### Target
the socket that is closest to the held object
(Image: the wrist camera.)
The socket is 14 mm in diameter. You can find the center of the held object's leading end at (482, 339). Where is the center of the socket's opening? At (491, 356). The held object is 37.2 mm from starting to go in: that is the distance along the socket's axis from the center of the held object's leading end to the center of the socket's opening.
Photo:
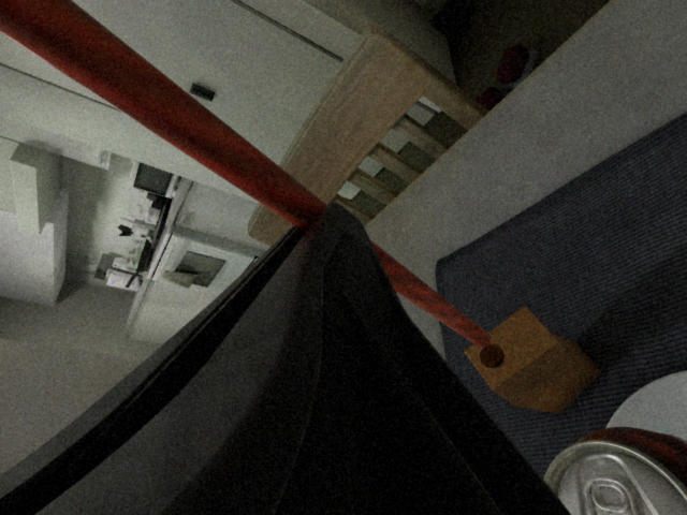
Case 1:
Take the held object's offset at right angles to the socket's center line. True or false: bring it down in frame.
False
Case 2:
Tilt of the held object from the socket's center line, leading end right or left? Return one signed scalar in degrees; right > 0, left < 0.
-1
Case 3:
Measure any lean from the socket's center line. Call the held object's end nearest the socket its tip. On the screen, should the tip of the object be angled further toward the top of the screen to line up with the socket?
No
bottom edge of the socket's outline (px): (494, 368)
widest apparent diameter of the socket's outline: 25 px
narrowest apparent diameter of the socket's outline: 24 px
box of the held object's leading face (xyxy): [474, 331, 490, 347]
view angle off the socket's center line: 21°
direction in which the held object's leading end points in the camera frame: [0.53, 0.35, 0.78]
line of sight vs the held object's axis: 18°
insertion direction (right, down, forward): [0.55, 0.43, 0.72]
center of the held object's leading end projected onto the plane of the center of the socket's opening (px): (501, 358)
